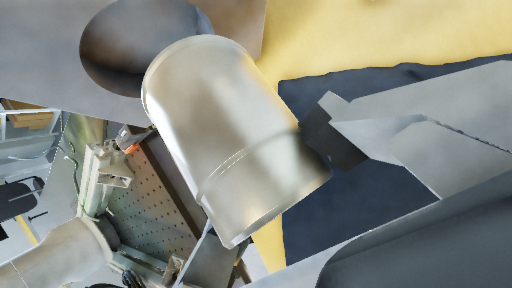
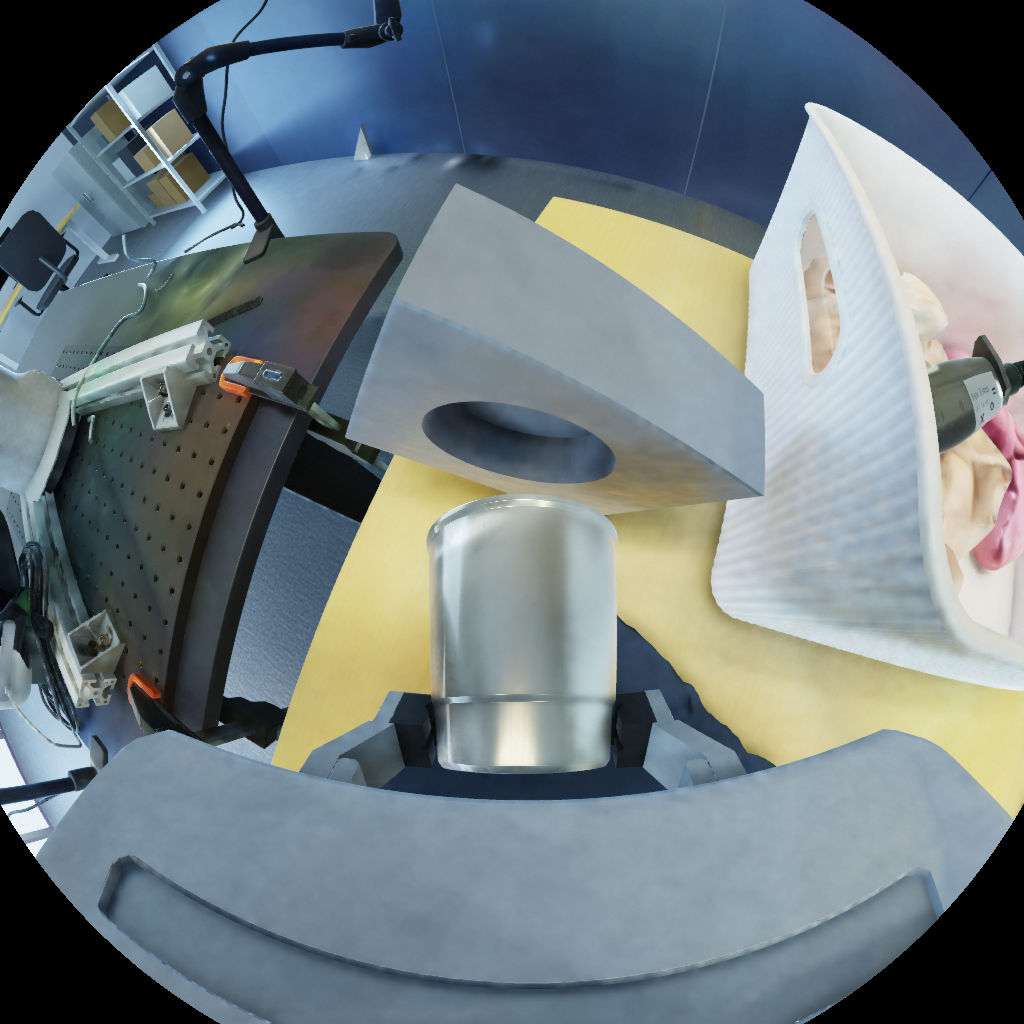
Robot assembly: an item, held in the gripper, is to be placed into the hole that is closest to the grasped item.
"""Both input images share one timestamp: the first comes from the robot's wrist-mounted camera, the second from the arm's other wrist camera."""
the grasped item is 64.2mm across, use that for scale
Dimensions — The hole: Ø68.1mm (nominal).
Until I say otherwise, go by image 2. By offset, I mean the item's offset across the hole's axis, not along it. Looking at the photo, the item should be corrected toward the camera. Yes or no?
Yes
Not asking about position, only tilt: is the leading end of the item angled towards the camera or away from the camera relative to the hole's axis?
away
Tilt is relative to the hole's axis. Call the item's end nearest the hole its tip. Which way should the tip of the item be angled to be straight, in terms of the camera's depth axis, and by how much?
Toward the camera, 22°
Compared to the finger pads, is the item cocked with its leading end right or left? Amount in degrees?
1 degree left
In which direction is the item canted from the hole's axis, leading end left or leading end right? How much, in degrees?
11 degrees left
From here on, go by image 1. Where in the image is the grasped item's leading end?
(209, 97)
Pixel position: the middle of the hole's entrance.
(163, 60)
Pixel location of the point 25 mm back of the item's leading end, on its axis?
(228, 127)
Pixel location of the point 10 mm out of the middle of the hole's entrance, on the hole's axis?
(173, 75)
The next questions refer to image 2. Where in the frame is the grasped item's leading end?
(522, 547)
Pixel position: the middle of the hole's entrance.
(517, 450)
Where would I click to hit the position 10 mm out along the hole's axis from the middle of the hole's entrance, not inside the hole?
(511, 477)
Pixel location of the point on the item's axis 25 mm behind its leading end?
(522, 618)
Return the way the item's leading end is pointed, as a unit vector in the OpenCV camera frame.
[0.00, -0.84, 0.55]
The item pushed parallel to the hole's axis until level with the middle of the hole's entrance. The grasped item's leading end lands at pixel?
(540, 459)
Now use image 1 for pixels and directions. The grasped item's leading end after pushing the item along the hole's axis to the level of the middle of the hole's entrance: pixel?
(178, 51)
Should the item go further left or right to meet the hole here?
left
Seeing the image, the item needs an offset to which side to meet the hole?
The left
